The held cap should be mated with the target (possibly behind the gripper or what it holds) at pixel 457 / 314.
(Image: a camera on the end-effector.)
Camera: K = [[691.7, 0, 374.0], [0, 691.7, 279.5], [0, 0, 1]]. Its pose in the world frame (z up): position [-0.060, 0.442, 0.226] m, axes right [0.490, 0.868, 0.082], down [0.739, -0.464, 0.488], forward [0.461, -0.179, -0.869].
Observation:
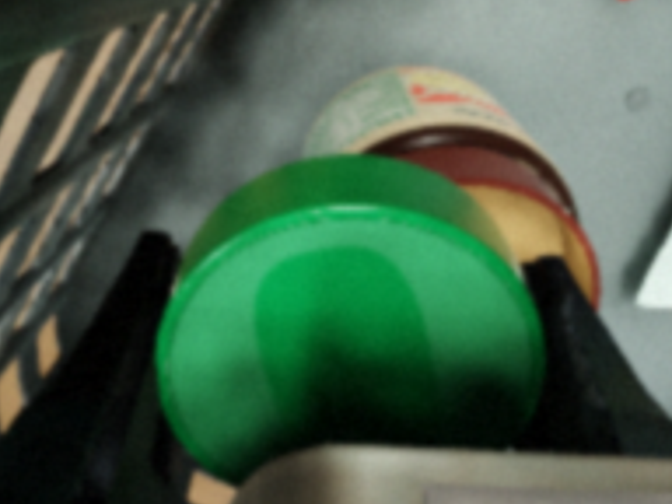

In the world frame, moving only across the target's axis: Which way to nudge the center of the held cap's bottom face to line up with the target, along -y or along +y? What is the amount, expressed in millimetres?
+y, 17.9 mm
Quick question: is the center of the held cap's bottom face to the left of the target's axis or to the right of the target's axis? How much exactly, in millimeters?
Left, 20.9 mm
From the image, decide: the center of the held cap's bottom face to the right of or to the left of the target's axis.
Left
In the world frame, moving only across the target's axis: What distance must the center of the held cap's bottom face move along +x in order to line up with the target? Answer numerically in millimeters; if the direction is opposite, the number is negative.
12.6
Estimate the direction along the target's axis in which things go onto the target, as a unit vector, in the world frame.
[0.00, 0.00, -1.00]
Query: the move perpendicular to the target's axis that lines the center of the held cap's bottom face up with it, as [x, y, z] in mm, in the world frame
[12.6, 17.9, 0.0]
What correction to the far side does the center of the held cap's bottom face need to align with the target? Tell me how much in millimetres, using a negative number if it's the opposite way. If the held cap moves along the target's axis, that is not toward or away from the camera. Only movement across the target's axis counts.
6.6
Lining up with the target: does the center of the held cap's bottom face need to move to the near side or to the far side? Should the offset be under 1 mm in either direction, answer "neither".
Far side
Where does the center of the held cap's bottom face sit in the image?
(350, 317)
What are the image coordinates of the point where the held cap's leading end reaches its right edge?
(521, 283)
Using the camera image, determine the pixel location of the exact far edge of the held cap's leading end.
(385, 442)
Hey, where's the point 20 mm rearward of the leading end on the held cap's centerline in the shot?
(352, 382)
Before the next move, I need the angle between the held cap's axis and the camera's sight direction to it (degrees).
33°
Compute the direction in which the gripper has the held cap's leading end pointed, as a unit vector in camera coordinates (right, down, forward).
[-0.05, -0.50, 0.86]
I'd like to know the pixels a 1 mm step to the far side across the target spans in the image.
4.1
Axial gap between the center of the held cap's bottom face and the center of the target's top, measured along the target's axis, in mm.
2.8 mm
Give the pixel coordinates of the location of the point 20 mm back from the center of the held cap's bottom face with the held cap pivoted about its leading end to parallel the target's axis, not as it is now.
(356, 380)
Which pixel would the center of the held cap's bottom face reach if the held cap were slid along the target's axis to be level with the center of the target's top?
(350, 310)
